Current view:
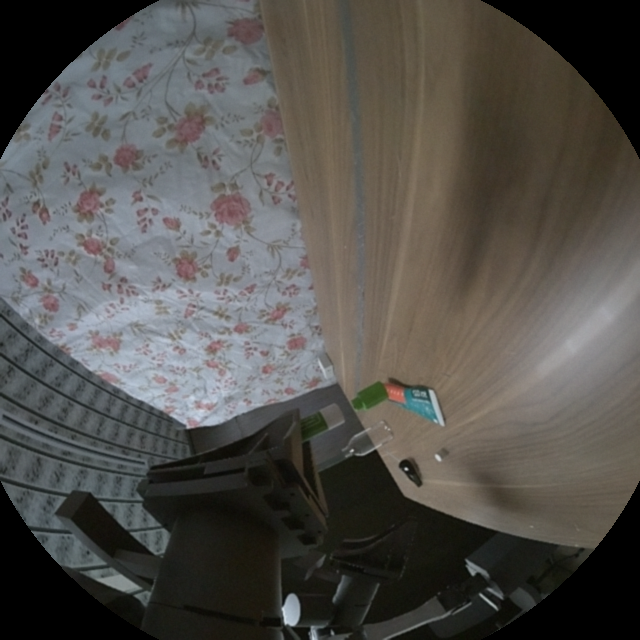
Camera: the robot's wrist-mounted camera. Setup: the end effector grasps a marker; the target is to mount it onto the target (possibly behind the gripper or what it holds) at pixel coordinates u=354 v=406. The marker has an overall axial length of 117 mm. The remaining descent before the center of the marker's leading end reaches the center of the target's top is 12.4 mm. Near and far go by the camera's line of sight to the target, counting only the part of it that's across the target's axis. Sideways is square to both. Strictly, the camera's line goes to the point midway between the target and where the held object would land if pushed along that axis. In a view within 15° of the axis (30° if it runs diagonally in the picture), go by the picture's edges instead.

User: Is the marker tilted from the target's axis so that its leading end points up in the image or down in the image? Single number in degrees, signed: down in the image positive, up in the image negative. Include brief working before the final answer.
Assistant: Leading end at (339, 412)
20 mm back along its center line: (316, 423)
If it were straight, that would be at (316, 424)
The difference has a component of 0.1 px up in the image
At about 1.27 px/mm, that's 0.1 / 1.27 = 0.1 mm
Its tail end leans asin(0.1 / 20) = 0° that way
=> 0

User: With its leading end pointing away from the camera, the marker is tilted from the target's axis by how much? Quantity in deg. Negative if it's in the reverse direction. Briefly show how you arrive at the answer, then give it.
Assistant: If it were straight, the marker would be seen about 86° from end-on
It's seen about 79° from end-on
Its tail end leans 86 - 79 = 7° towards the camera, so its leading end points away from the camera
=> 7
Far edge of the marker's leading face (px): (337, 413)
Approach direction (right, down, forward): [0.89, -0.41, 0.17]
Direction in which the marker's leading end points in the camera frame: [0.89, -0.36, 0.27]
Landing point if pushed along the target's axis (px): (353, 405)
